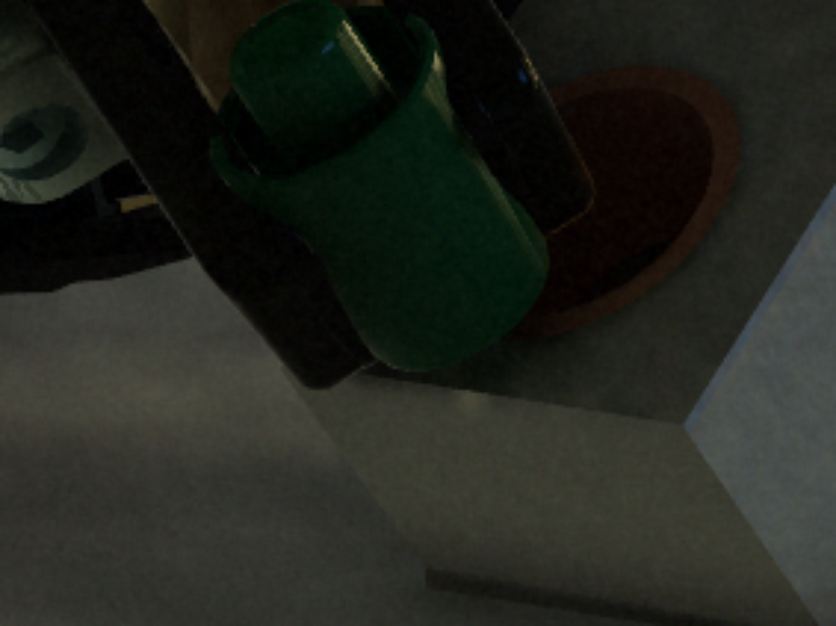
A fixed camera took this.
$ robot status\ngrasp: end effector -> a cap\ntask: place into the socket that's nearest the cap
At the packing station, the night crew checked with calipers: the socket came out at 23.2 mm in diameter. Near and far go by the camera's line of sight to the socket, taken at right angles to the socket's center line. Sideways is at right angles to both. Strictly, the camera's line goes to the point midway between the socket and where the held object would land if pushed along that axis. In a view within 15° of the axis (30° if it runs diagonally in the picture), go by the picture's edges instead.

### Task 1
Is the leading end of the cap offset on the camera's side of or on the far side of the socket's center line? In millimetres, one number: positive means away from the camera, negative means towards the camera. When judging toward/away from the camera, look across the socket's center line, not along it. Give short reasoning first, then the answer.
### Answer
Leading end at [460, 298], socket at [576, 201]
Gap along the axis ≈ 3.0 mm
Pushed straight in, it lands at [477, 323]
Its miss has a component of 44.5 px towards the camera
Scale that way ≈ 8.13 px/mm
Offset = 44.5 / 8.13 = 5.5 mm
=> -5.5

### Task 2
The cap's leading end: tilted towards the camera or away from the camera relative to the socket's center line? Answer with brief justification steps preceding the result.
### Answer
If it were straight, the cap would be seen about 52° from end-on
It's seen about 56° from end-on
Its tail end leans 56 - 52 = 4° away from the camera, so its leading end points towards the camera
=> towards
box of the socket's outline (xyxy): [440, 87, 713, 317]
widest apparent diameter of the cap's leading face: 209 px
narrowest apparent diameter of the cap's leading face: 116 px
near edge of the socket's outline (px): [631, 279]
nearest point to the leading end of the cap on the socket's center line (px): [559, 176]
